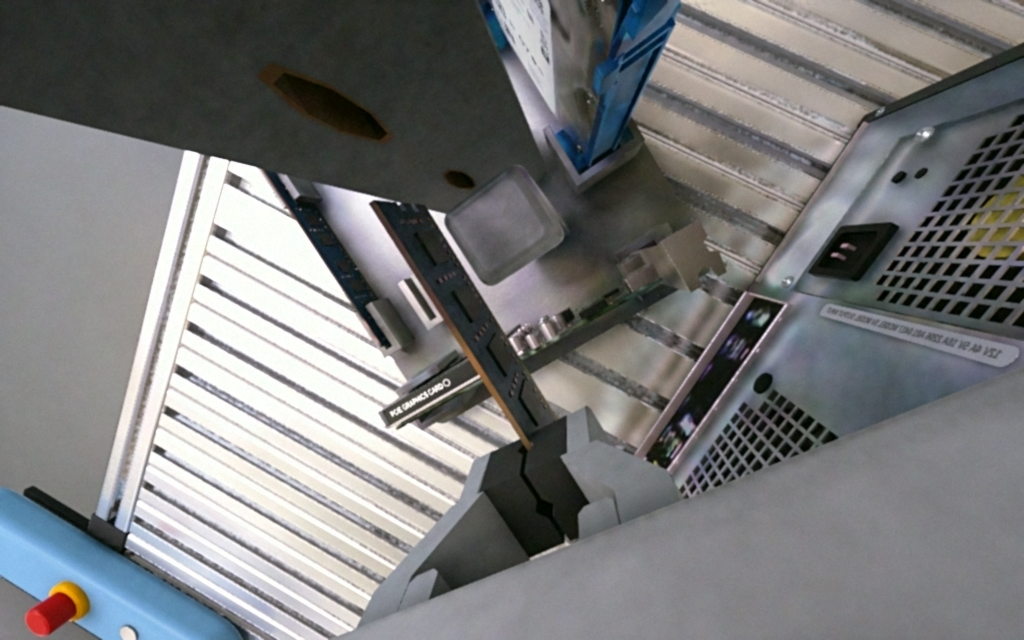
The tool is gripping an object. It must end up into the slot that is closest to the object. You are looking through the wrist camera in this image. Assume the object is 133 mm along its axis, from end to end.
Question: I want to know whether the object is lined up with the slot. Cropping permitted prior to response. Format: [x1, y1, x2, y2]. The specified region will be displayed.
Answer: [0, 0, 520, 520]
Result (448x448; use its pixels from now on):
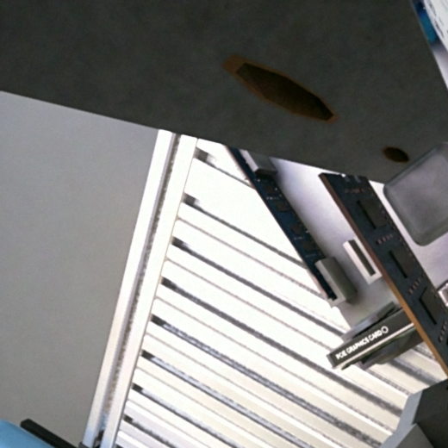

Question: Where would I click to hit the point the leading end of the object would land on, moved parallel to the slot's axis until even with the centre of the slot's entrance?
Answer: (313, 124)

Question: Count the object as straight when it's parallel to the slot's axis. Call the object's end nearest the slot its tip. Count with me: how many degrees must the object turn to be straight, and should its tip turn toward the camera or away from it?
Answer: 5.0 degrees, away from the camera.

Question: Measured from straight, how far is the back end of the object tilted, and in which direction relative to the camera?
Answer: 5.0°, away from the camera

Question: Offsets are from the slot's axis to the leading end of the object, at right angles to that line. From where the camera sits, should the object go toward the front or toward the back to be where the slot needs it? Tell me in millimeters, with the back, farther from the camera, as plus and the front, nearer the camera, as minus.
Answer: -14.2 mm

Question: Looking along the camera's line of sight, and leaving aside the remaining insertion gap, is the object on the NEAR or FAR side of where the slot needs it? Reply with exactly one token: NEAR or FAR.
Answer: FAR

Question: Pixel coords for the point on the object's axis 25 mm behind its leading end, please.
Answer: (395, 255)

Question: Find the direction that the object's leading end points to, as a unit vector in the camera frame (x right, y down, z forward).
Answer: [-0.52, -0.84, -0.15]

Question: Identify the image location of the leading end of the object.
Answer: (345, 176)

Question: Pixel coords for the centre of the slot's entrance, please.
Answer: (294, 98)

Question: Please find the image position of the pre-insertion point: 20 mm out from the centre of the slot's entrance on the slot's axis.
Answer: (344, 175)

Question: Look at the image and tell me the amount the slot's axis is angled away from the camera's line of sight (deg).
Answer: 60.0

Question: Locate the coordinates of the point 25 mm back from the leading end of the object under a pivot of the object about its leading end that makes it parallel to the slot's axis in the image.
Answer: (396, 254)

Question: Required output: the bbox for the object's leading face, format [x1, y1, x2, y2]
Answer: [317, 172, 366, 178]

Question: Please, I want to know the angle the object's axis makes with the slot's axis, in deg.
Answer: 5.0
